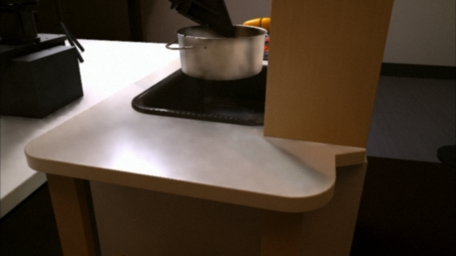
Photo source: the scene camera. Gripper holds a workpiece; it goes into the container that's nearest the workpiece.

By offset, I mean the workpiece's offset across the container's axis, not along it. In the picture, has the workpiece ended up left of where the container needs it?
Yes

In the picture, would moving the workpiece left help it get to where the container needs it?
No

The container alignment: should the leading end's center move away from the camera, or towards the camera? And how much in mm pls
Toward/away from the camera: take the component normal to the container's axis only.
Can't tell exactly from this view: somewhere between 21.0 mm towards and 1.0 mm towards. A closer look or another angle would help.
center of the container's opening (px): (226, 83)
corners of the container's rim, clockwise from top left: (129, 104), (197, 60), (294, 68), (274, 120)
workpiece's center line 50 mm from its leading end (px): (221, 32)
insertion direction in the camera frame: [-0.02, 0.92, 0.40]
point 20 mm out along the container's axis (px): (226, 68)
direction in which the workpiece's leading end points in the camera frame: [0.00, 0.92, 0.40]
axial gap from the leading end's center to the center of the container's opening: 14.9 mm
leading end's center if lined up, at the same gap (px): (226, 72)
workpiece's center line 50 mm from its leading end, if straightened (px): (222, 32)
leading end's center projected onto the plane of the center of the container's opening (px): (221, 80)
